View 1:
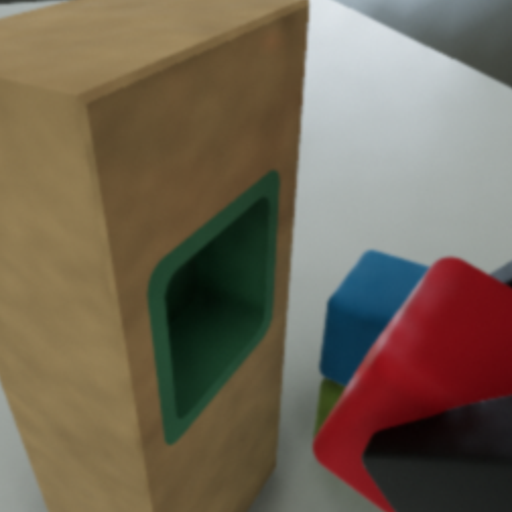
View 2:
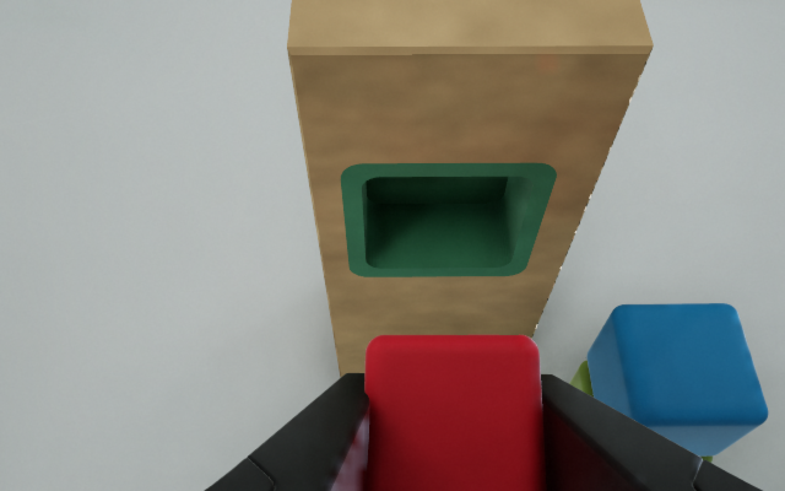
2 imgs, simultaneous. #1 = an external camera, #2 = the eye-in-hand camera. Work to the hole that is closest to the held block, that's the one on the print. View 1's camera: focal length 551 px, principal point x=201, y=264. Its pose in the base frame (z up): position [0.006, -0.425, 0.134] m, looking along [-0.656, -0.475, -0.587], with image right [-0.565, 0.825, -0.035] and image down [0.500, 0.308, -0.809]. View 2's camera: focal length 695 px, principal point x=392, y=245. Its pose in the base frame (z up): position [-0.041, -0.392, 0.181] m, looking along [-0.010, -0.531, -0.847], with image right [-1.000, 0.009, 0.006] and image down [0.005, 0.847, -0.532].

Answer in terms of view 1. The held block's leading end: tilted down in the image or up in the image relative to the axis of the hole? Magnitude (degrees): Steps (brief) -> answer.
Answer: Leading end at x=372, y=352
10 mm back along its center line: x=438, y=396
If it were straight, that would be at x=447, y=382
The difference has a component of 16.3 px down in the image
At about 7.65 px/mm, that's 16.3 / 7.65 = 2.1 mm
Its tail end leans asin(2.1 / 10) = 12° that way, so its leading end points up in the image
=> Up, 12°

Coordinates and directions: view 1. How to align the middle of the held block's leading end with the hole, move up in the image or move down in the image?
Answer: Down

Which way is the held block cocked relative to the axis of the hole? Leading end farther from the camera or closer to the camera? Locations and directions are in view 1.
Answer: Closer

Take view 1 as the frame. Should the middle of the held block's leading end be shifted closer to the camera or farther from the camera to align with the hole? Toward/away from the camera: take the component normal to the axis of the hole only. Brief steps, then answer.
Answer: View 1: leading end at x=372, y=352, hole at x=224, y=307
View 2: leading end at x=448, y=343, hole at x=442, y=226
Let g be the gap along the axis, d the offset away from view 1's camera, and s the offset downward in view 1
s ≈ -2.0 mm
In view 1 it looks 21.2 mm out along the axis: 0.91 g + 0.41 d + 0.01 s = 21.2
In view 2 it looks -0.2 mm across the axis (right is positive): 0.64 d - 0.77 s = -0.2
Solving: g = 24.5 mm, d = -2.7 mm
=> Farther

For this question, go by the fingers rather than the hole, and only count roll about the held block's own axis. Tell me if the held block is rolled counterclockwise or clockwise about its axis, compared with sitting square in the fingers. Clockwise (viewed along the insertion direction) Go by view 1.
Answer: Counterclockwise
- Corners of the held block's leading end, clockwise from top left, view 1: x=445, y=244, x=376, y=357, x=302, y=455, x=369, y=348
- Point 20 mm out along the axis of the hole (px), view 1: x=339, y=354
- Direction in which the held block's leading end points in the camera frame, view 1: [-0.79, -0.53, 0.29]
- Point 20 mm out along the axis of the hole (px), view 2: x=448, y=326
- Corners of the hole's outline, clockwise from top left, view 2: x=361, y=177, x=536, y=176, x=509, y=267, x=366, y=268
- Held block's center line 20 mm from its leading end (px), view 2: x=450, y=475
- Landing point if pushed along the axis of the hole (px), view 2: x=440, y=216
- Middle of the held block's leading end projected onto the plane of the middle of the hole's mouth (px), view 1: x=222, y=292

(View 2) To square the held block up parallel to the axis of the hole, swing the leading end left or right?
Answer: Left

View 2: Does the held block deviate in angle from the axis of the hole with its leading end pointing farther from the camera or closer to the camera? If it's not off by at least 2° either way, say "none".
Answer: Closer
